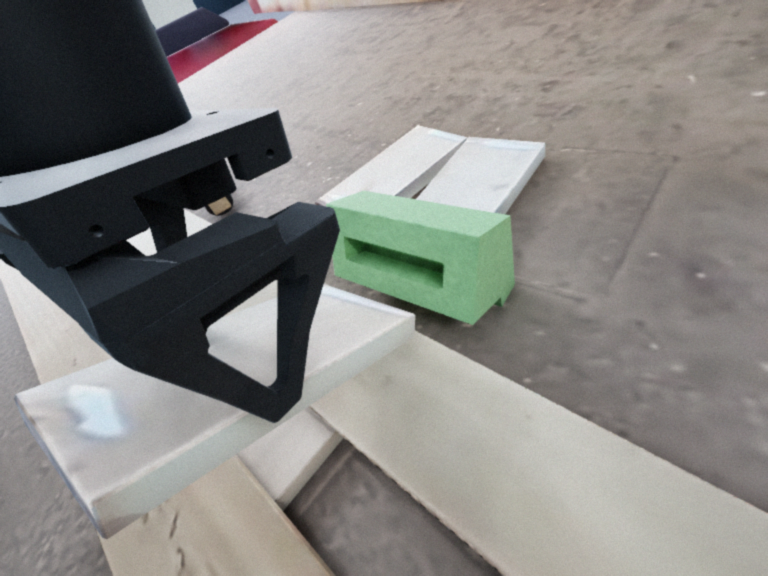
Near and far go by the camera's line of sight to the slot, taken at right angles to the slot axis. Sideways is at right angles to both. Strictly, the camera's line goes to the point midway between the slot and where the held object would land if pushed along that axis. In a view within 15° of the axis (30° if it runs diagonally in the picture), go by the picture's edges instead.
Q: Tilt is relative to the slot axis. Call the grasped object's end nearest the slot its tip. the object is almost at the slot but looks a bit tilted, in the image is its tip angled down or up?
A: its tip is angled down.

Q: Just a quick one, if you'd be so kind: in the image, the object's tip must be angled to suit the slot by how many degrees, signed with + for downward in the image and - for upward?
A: -5°

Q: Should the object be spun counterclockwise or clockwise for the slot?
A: Clockwise

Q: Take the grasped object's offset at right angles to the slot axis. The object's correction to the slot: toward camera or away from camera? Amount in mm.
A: Toward camera, 8.2 mm.

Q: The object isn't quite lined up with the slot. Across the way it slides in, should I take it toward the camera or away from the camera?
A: toward

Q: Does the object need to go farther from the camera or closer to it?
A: Closer to the camera, by 8.2 mm.

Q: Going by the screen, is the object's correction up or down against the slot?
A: The correction is up on the screen.

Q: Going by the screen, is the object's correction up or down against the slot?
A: The correction is up on the screen.

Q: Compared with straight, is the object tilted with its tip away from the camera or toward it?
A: It's tilted with its tip away from the camera.

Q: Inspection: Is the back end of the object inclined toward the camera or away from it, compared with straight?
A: The back end is inclined 5° toward the camera.
